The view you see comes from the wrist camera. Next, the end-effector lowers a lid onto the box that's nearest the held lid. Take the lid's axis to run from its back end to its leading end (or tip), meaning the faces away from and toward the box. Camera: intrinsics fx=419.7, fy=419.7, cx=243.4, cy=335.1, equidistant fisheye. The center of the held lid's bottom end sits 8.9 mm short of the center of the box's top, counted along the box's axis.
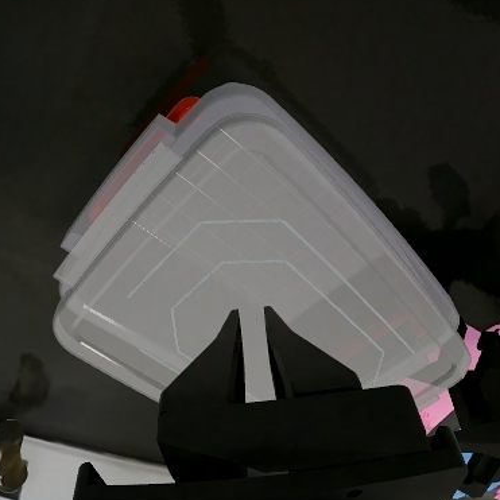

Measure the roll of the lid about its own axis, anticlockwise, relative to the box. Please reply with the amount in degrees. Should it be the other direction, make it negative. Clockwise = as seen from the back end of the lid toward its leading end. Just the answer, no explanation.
-1.2

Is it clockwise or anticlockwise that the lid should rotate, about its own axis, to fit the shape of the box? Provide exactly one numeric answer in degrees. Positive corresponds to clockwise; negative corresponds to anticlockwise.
-1.2

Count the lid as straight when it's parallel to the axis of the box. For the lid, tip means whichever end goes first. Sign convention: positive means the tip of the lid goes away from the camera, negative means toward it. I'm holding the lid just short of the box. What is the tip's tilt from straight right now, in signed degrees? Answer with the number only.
3.8

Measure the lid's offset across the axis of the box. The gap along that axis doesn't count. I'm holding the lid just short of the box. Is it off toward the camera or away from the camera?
It's off away from the camera.

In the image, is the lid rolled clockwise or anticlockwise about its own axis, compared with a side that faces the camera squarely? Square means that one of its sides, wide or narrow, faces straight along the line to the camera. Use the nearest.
anticlockwise

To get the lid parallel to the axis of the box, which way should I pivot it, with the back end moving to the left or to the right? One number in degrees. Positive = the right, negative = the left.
-0.6
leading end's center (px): [283, 342]
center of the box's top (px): [279, 314]
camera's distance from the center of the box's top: 21.1 cm
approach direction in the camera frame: [-0.05, -0.72, 0.70]
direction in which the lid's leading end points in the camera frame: [-0.05, -0.67, 0.74]
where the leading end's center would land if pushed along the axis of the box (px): [281, 329]
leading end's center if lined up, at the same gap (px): [281, 326]
